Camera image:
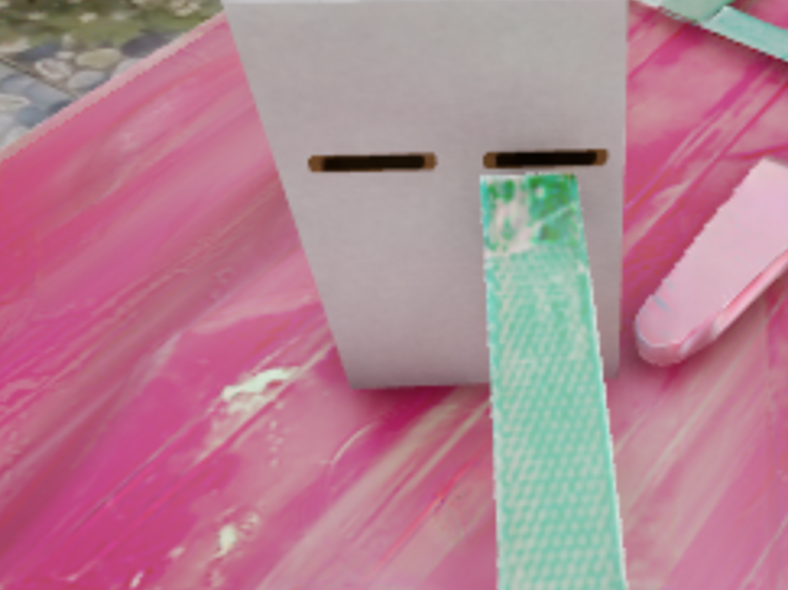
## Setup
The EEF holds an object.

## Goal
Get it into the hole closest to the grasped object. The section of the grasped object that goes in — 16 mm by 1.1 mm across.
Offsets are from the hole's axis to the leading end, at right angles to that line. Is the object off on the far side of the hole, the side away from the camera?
No

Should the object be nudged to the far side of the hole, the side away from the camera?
Yes

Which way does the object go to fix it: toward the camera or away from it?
Away from the camera, 5.9 mm.

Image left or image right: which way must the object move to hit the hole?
Image right

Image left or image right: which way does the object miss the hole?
Image left

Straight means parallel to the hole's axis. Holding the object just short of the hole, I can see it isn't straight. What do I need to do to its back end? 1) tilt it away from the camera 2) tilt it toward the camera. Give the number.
2

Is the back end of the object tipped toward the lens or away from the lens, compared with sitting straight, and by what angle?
Away from the lens, 3°

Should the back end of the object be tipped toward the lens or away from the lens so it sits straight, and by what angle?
Toward the lens, 3°
